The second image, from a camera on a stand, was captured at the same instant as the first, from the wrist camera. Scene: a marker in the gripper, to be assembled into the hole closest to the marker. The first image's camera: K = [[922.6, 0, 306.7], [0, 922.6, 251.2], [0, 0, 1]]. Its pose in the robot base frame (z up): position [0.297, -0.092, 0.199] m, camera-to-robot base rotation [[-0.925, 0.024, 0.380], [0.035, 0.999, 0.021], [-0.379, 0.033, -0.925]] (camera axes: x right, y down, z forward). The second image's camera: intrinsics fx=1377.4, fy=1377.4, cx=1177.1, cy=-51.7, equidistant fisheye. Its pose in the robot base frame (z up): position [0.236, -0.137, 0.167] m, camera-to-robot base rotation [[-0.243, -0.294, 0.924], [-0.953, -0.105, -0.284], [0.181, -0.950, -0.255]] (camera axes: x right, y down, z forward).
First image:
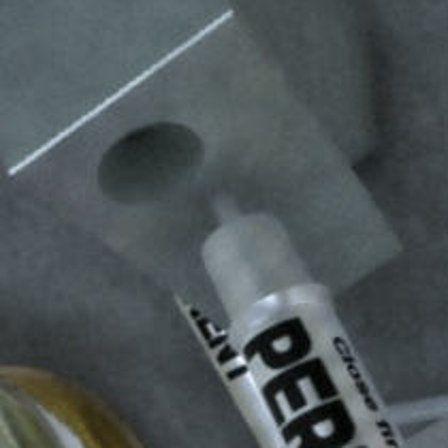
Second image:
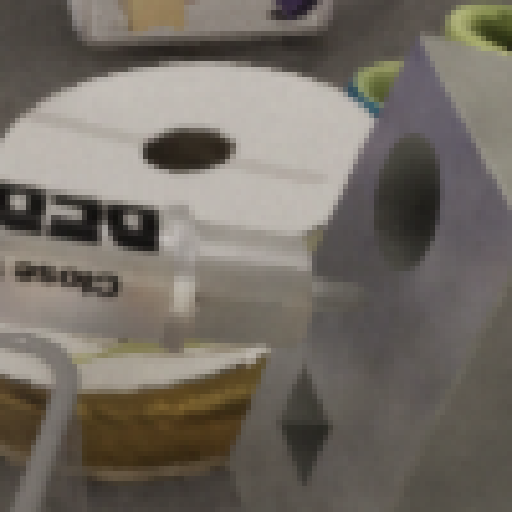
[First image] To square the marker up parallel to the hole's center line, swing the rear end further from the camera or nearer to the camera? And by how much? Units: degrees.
3.9 degrees nearer
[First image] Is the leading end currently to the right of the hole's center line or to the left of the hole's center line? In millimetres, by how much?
6 mm right
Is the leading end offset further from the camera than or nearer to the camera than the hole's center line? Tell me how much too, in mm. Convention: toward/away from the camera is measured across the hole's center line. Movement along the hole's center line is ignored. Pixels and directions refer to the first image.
9 mm further
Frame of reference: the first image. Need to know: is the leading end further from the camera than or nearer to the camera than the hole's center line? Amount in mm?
9 mm further
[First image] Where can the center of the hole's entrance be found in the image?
(151, 165)
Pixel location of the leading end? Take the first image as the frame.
(218, 194)
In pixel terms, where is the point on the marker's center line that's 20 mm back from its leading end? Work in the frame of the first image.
(277, 312)
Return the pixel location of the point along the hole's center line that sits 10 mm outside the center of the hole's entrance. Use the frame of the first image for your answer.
(179, 220)
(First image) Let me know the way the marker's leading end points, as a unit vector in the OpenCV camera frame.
[-0.41, -0.76, 0.49]
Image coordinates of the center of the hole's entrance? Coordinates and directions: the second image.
(406, 202)
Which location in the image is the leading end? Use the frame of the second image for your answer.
(366, 299)
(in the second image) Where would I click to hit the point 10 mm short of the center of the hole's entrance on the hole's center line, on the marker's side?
(321, 187)
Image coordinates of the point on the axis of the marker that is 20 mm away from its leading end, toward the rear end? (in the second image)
(186, 279)
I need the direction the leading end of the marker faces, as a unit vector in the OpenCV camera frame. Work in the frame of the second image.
[0.54, 0.23, 0.81]
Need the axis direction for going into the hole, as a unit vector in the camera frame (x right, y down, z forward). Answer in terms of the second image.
[0.48, 0.26, 0.84]
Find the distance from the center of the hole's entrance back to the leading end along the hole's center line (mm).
2
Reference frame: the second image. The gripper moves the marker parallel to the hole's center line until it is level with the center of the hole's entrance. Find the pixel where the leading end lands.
(382, 301)
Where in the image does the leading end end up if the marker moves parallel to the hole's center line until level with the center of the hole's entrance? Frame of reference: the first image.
(213, 185)
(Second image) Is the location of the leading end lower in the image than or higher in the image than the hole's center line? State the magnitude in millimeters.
10 mm lower
